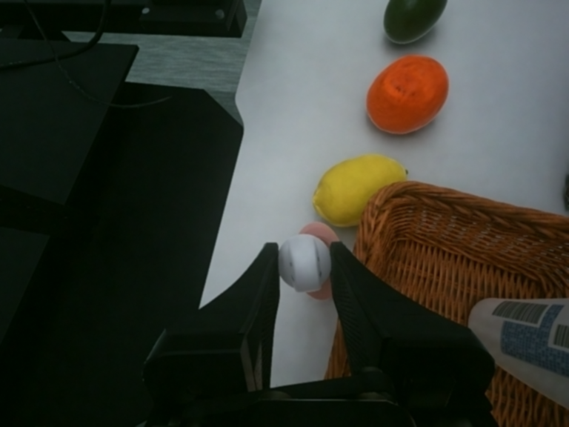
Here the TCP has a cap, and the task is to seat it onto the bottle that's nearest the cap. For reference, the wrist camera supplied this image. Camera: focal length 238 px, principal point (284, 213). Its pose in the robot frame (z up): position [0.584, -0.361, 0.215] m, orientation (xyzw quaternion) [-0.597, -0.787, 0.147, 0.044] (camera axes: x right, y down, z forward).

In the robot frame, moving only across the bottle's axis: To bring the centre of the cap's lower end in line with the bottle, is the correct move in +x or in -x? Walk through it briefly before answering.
Move right ≈ 8.6 mm, along [-0.28, 0.96, 0.00]
Move down in the image ≈ -6.5 mm, along [0.96, 0.28, 0.00]
x: 8.6 × -0.28 + -6.5 × 0.96 = -8.6 mm
Answer: -x
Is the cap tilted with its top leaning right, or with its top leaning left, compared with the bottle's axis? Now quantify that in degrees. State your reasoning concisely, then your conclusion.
Lower end at (303, 260)
10 mm back along its center line: (305, 266)
If it were straight, that would be at (303, 258)
The difference has a component of 1.7 px right
At about 2.05 px/mm, that's 1.7 / 2.05 = 0.8 mm
Its top leans asin(0.8 / 10) = 5° that way, so its lower end points left
Answer: right, 5 degrees
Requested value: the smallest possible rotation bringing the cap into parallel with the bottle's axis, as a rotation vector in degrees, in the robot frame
[11, -20, 0]
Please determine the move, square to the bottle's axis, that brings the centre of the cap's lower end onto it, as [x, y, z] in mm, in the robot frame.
[-8.7, 6.4, 0.0]
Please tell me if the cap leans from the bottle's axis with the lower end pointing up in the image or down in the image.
up
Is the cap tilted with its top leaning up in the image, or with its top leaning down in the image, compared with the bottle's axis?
down
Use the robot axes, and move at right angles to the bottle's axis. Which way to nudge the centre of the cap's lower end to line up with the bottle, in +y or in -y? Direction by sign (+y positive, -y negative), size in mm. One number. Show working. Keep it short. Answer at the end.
Move right ≈ 8.6 mm, along [-0.28, 0.96, 0.00]
Move down in the image ≈ -6.5 mm, along [0.96, 0.28, 0.00]
y: 8.6 × 0.96 + -6.5 × 0.28 = 6.4 mm
Answer: 6.4
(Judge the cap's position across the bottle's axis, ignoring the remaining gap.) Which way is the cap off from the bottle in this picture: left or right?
left
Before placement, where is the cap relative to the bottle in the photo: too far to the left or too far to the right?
It's too far to the left.
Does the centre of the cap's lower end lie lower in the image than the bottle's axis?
yes
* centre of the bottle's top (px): (319, 249)
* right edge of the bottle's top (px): (336, 249)
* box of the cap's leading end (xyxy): [277, 233, 330, 285]
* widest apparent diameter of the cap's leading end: 53 px
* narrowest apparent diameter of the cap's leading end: 52 px
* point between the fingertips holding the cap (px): (304, 256)
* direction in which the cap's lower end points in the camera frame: [0.01, -0.09, 1.00]
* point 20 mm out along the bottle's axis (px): (320, 244)
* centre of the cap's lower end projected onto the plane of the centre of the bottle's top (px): (304, 261)
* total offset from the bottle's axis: 10.8 mm
